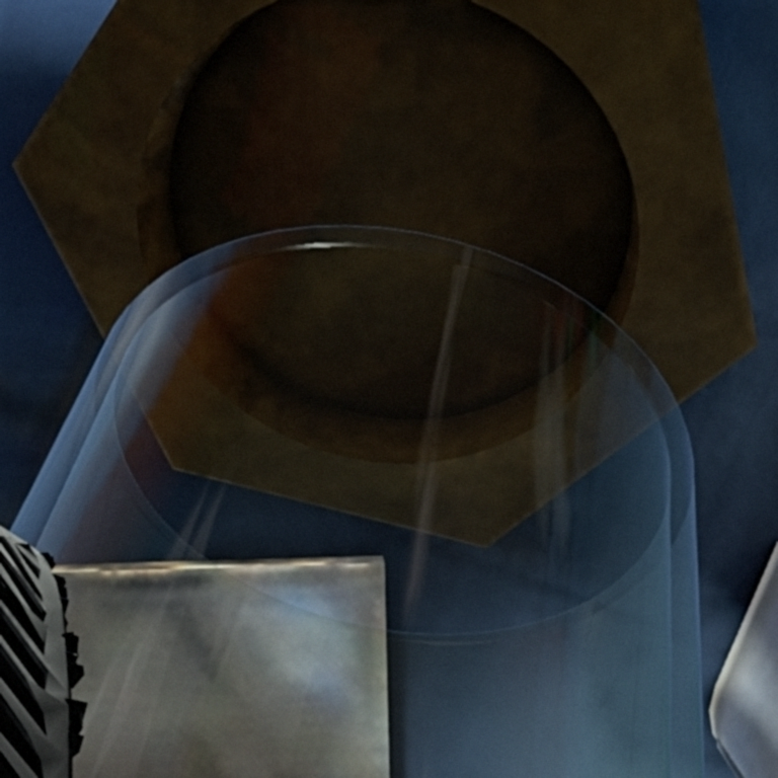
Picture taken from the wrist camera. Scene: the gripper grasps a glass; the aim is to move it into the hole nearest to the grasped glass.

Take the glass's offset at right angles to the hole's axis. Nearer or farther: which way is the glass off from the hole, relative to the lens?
Farther

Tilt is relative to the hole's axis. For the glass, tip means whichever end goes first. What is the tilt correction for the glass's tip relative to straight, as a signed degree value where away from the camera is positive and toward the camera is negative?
+12°

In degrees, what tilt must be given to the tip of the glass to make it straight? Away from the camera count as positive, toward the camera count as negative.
+12°

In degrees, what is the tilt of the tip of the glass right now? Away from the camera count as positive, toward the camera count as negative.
-12°

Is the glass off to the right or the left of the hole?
It's off to the right.
